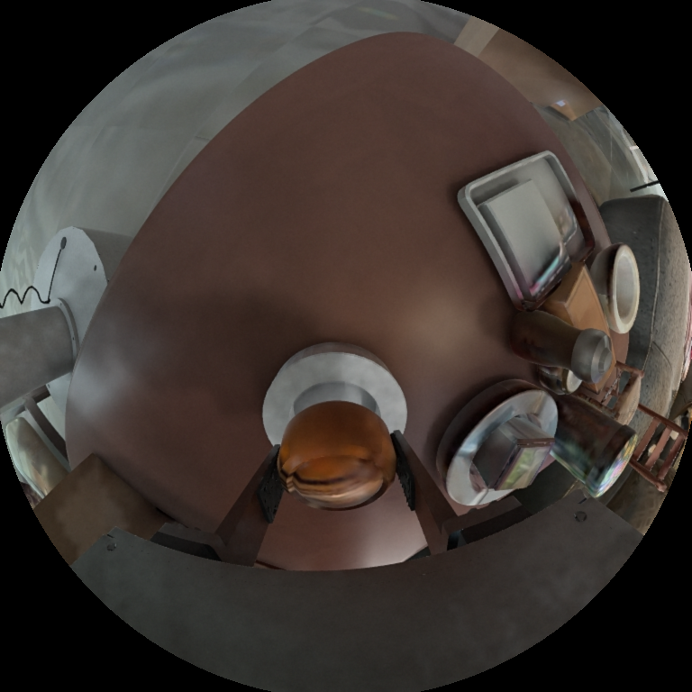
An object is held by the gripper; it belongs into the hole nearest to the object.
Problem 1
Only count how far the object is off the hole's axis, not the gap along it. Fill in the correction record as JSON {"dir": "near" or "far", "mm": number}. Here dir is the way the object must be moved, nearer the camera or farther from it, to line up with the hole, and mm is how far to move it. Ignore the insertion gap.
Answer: {"dir": "far", "mm": 7.7}
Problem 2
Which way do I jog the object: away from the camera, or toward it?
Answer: away
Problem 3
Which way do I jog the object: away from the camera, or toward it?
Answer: away
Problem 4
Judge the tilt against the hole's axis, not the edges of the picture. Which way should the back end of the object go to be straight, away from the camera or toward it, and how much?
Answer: Toward the camera, 9 degrees.
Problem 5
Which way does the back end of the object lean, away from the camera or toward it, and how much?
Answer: Away from the camera, 9 degrees.
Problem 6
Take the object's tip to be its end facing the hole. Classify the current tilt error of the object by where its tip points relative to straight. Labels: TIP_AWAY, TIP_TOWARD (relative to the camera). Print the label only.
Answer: TIP_TOWARD
